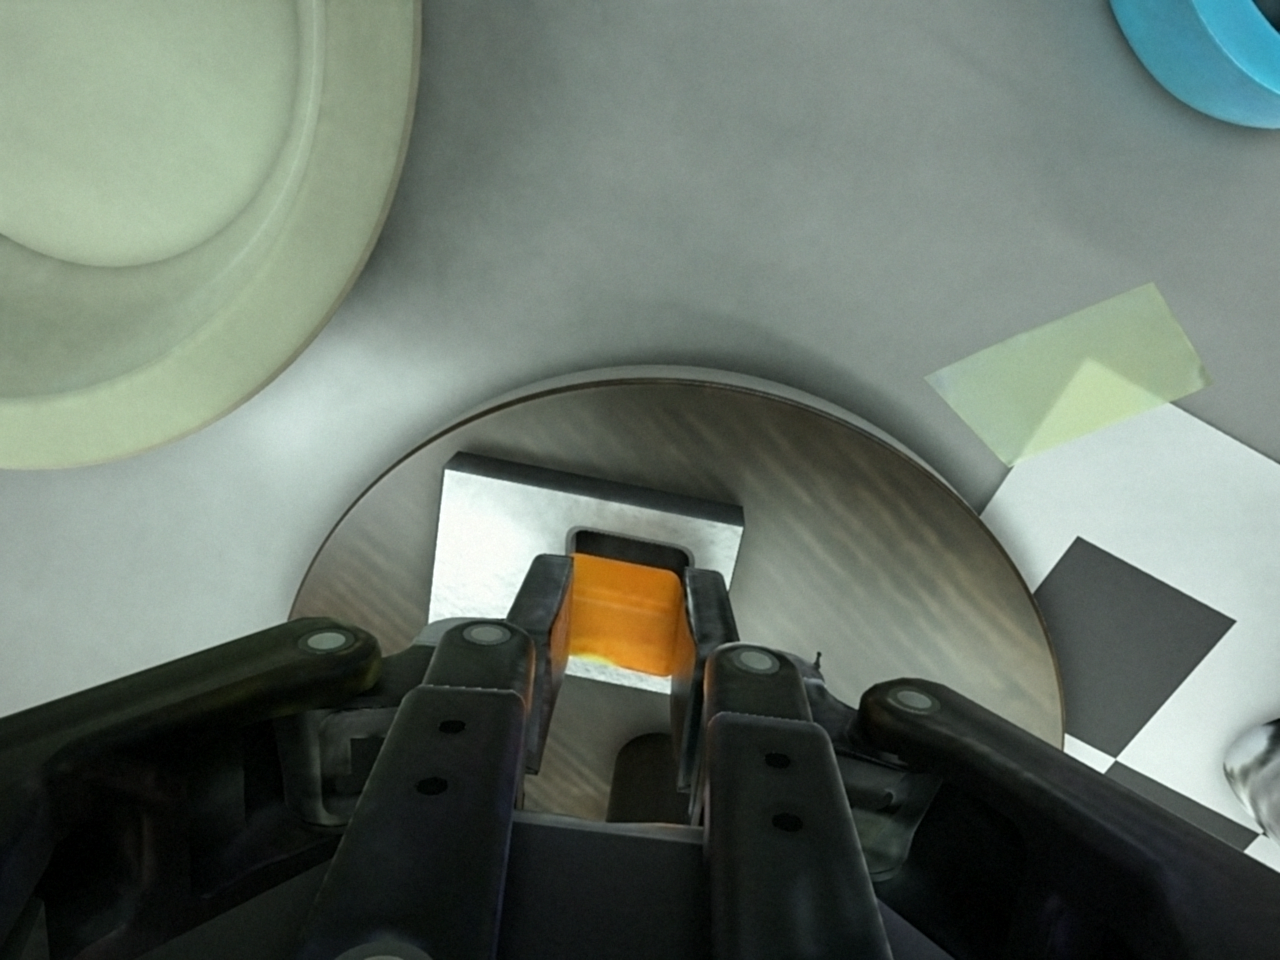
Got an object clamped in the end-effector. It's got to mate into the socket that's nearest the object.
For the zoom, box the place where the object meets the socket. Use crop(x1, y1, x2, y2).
crop(530, 510, 740, 720)
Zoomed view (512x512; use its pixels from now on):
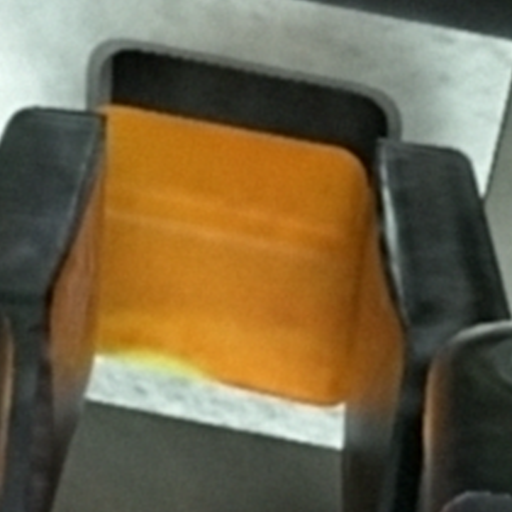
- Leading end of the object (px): (226, 206)
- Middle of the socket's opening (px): (239, 175)
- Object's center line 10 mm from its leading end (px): (207, 287)
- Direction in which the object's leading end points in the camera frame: [0.12, -0.45, 0.89]
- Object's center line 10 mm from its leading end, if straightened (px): (213, 269)
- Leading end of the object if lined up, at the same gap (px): (234, 202)
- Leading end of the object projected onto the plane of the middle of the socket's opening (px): (232, 179)
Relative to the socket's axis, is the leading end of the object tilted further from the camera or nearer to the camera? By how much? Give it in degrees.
Nearer, 9°
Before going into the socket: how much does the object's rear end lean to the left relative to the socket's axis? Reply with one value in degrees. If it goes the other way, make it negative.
1
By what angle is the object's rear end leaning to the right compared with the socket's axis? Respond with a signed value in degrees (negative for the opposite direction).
-1
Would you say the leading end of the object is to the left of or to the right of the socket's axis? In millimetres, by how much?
Left, 0.5 mm
